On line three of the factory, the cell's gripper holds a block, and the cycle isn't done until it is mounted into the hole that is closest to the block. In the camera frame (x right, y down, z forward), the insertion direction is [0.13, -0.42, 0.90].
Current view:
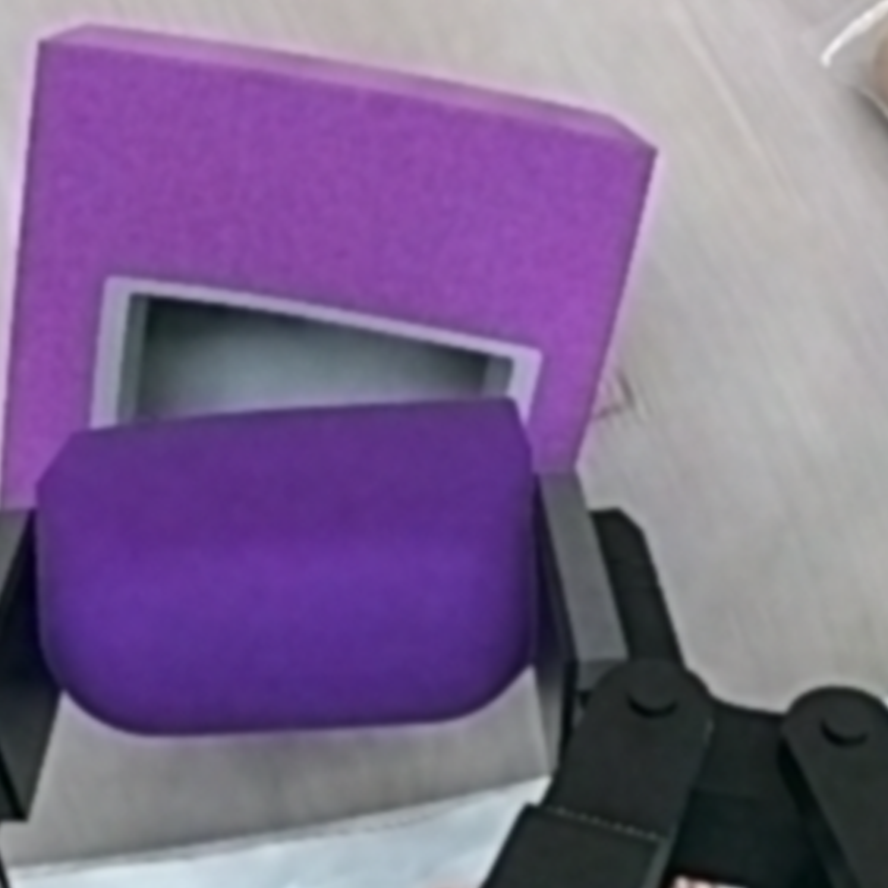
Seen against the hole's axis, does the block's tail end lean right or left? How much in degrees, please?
0°

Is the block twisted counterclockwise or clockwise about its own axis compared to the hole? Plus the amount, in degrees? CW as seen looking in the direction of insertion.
counterclockwise, 15°

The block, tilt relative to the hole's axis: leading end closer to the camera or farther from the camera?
farther

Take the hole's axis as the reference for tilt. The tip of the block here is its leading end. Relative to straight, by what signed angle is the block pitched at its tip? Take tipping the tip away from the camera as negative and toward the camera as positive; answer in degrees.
-2°

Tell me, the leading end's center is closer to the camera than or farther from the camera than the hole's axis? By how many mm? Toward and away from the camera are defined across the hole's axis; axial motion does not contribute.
closer, 0.5 mm
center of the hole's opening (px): [308, 413]
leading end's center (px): [299, 509]
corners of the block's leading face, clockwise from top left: [68, 421], [517, 389], [521, 593], [102, 615]
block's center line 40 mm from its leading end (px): [280, 656]
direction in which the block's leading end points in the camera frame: [0.14, -0.38, 0.91]
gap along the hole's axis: 36.8 mm
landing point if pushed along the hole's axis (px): [310, 411]
